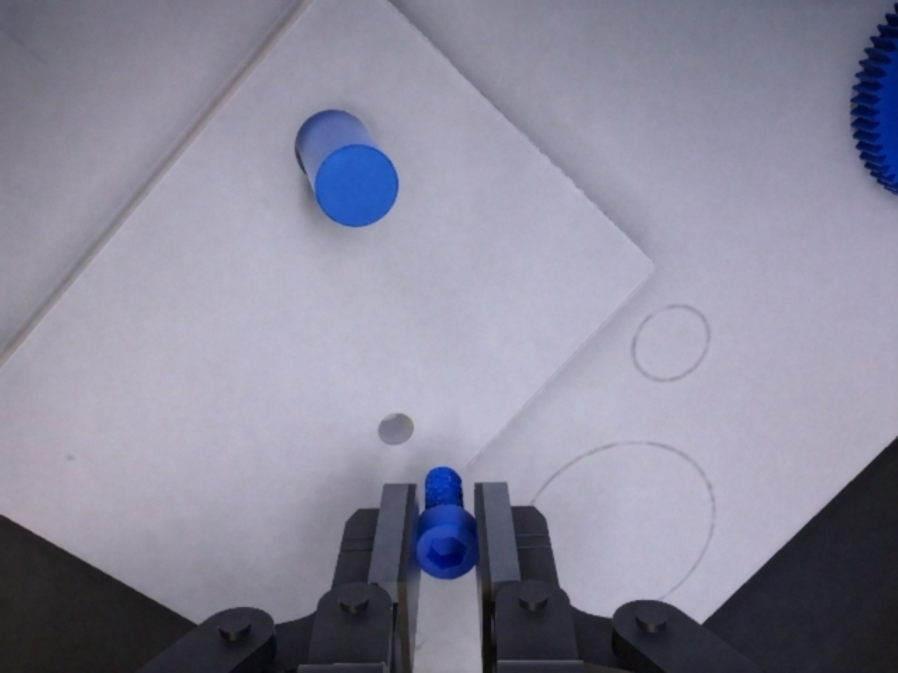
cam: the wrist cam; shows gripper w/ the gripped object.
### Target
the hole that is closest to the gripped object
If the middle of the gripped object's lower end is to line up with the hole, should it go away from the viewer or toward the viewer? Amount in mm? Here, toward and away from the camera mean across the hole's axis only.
1.0 mm away
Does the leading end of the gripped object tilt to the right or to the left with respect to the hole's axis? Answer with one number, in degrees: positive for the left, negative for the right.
-9
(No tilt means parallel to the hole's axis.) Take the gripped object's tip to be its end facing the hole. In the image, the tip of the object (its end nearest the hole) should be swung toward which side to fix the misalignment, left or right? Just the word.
left
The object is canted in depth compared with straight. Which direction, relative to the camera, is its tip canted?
Away from the camera
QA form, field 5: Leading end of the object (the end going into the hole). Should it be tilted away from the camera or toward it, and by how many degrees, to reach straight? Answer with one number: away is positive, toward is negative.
-6°
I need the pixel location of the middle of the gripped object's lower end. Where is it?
(443,482)
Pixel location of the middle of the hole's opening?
(396,429)
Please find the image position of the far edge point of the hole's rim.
(401,443)
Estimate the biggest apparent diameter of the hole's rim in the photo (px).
36
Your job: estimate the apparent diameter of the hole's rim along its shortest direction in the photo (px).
31
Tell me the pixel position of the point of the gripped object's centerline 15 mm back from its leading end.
(445,517)
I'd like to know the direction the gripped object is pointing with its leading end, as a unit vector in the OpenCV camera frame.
[-0.04, -0.35, 0.94]
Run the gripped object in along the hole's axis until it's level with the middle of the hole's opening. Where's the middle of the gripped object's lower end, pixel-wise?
(416,417)
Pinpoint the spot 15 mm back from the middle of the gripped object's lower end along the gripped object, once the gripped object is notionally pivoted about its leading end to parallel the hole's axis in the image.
(458,518)
